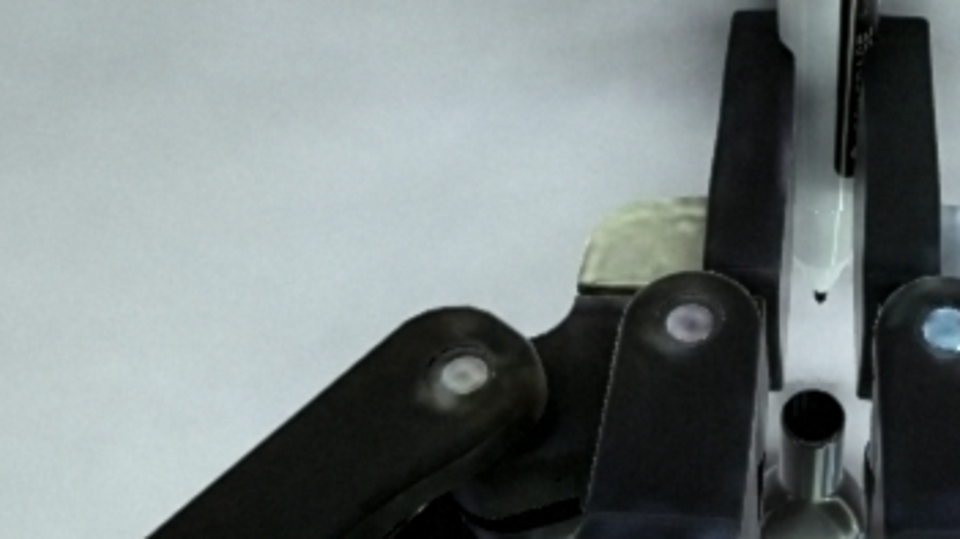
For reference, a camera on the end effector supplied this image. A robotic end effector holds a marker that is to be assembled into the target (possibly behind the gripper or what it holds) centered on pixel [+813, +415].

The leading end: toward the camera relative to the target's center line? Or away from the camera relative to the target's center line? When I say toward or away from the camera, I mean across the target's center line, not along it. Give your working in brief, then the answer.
Leading end at (820, 305), target at (813, 415)
Gap along the axis ≈ 25.2 mm
Pushed straight in, it lands at (815, 404)
Its miss has a component of 10.9 px away from the camera
Scale that way ≈ 5.65 px/mm
Offset = 10.9 / 5.65 = 1.9 mm
Final answer: Away
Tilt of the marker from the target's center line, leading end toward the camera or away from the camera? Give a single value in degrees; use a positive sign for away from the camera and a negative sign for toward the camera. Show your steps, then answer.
If it were straight, the marker would be seen about 37° from end-on
It's seen about 36° from end-on
Its back end leans 37 - 36 = 1° toward the camera, so its leading end points away from the camera
Final answer: +1
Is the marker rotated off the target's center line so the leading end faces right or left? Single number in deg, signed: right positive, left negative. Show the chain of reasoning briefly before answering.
Leading end at (820, 305)
50 mm back along its center line: (827, 28)
If it were straight, that would be at (833, 24)
The difference has a component of 5.5 px left
At about 9.38 px/mm, that's 5.5 / 9.38 = 0.6 mm
Its back end leans asin(0.6 / 50) = 1° that way, so its leading end points right
Final answer: +1
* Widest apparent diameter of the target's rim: 57 px
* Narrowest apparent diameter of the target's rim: 49 px
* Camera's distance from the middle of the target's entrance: 19.3 cm
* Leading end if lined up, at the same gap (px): (817, 316)
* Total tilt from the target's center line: 1°
